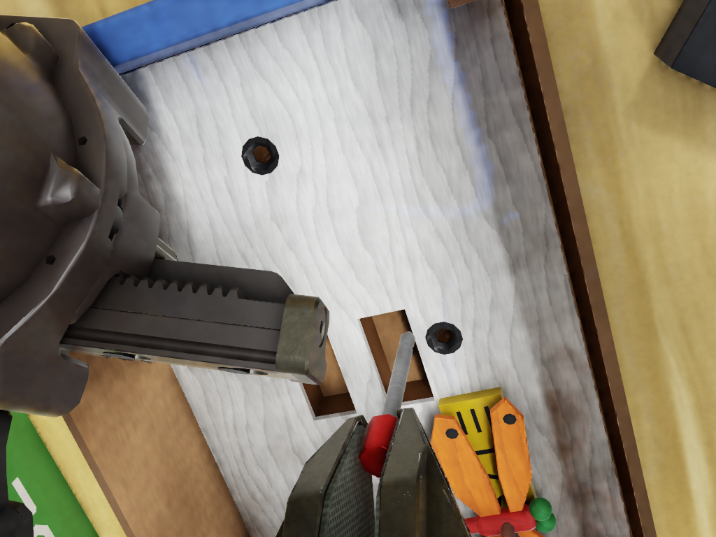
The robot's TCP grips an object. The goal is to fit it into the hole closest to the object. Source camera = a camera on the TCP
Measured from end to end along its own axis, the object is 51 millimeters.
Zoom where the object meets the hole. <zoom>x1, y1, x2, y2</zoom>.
<zoom>350, 290, 490, 430</zoom>
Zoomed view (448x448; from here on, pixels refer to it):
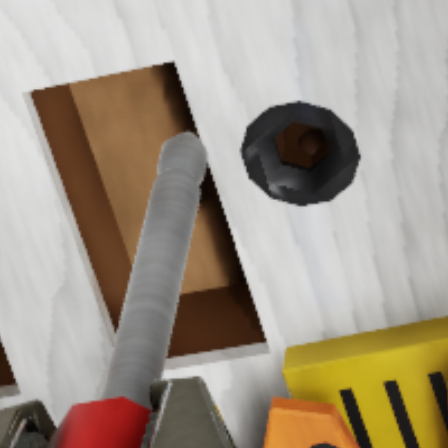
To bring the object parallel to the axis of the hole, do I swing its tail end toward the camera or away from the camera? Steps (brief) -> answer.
If it were straight, the object would be seen about 30° from end-on
It's seen about 33° from end-on
Its tail end leans 33 - 30 = 3° away from the camera, so its leading end points toward the camera
Answer: Toward
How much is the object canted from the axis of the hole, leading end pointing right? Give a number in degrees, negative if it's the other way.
-1
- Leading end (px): [188, 138]
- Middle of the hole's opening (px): [299, 154]
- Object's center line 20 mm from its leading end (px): [156, 277]
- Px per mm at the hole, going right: 11.8
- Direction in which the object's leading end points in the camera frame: [0.18, -0.46, 0.87]
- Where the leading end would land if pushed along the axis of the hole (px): [192, 123]
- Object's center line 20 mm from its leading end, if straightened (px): [154, 262]
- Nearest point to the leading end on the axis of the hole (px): [297, 169]
